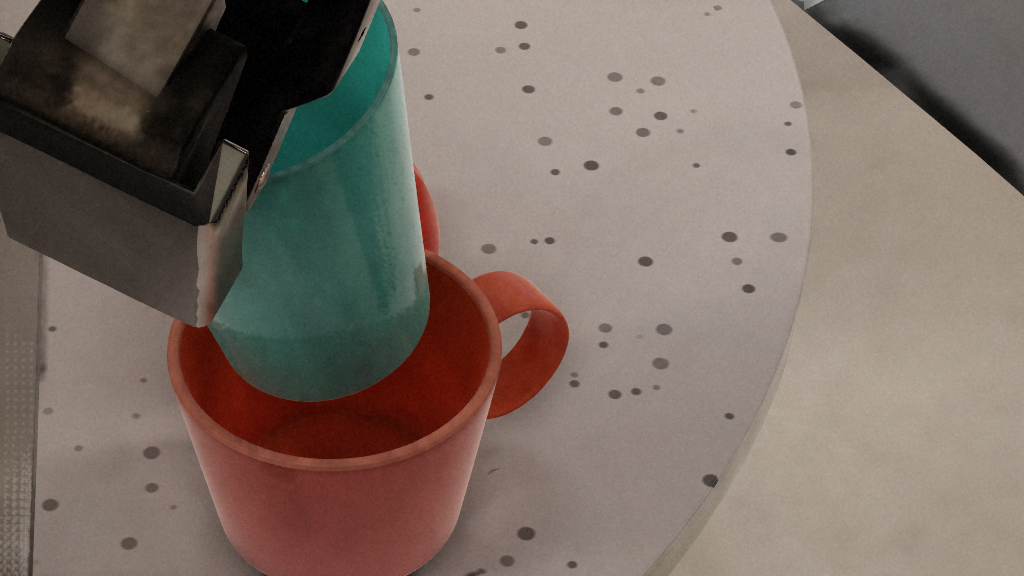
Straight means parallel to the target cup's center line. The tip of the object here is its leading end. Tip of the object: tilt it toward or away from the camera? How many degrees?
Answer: Toward, 8°

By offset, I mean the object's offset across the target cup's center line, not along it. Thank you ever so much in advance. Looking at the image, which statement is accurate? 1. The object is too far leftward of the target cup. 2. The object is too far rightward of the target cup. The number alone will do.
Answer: 1

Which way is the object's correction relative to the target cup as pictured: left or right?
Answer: Right

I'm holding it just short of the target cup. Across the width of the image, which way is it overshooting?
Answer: To the left.

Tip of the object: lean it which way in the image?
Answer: Left

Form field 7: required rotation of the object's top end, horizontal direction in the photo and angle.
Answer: Right, 10°

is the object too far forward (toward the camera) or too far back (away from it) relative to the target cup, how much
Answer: too far back, 2.4 mm

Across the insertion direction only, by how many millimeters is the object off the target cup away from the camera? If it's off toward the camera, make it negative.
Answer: +2.4 mm
